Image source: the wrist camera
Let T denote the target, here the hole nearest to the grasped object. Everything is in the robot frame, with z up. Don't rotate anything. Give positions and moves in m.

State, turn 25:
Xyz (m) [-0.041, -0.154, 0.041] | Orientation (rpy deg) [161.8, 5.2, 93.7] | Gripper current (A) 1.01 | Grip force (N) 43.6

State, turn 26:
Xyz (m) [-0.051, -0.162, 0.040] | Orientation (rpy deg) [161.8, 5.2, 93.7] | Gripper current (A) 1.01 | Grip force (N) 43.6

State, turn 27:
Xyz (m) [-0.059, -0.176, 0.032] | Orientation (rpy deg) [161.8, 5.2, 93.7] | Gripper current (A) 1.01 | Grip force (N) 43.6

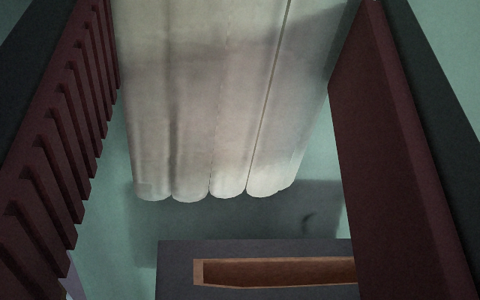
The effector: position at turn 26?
[-0.051, -0.162, 0.040]

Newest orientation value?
[161.8, 5.2, 93.7]

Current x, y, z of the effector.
[-0.059, -0.176, 0.032]

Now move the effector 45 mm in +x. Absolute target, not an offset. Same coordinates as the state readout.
[-0.014, -0.176, 0.032]
